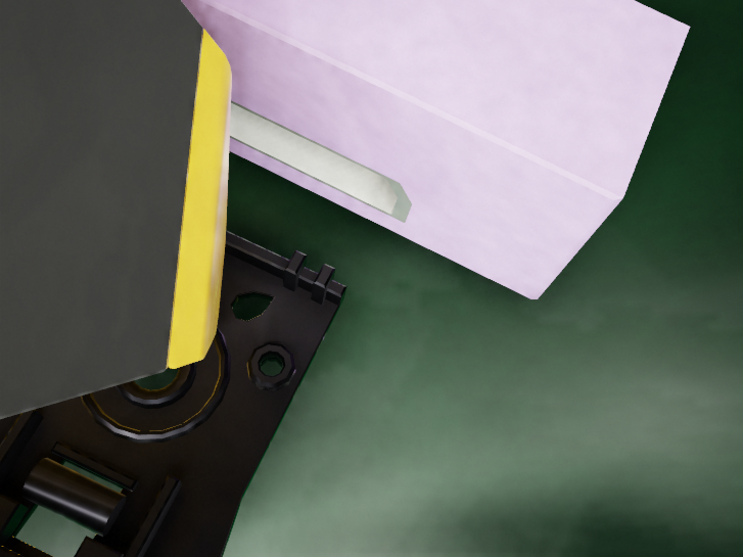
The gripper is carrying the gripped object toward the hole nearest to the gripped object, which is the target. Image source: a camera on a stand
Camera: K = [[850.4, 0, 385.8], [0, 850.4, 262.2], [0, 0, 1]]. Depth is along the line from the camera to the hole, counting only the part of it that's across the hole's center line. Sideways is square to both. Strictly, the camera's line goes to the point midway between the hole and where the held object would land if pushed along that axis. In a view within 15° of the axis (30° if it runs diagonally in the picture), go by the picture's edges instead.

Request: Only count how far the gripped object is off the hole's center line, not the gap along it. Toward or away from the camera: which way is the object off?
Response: Toward the camera
